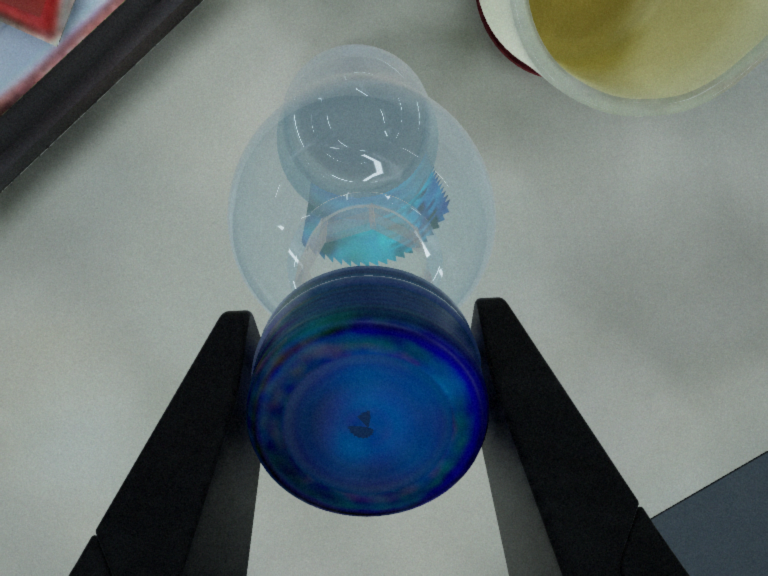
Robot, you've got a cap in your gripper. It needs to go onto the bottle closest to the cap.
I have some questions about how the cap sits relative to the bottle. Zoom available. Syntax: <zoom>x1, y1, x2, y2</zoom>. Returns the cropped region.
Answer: <zoom>190, 150, 580, 540</zoom>
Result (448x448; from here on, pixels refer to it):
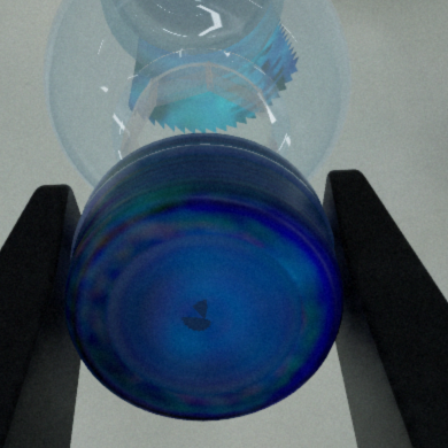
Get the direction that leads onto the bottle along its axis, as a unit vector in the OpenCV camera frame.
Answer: [-0.05, -0.41, 0.91]
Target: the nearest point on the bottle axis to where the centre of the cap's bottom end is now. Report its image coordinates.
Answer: (207, 258)
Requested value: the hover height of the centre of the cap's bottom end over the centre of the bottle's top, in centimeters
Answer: 3.13
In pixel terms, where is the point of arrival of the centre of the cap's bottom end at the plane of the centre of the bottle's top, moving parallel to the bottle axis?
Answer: (199, 150)
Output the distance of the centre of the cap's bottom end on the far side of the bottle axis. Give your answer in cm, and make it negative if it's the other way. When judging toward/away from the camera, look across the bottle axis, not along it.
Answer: -0.19
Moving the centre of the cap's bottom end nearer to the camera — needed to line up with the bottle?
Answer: No
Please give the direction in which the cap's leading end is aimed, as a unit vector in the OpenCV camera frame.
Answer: [-0.03, -0.41, 0.91]
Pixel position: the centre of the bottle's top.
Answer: (202, 160)
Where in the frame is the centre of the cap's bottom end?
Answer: (203, 246)
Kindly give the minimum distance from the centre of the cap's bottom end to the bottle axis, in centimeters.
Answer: 0.19
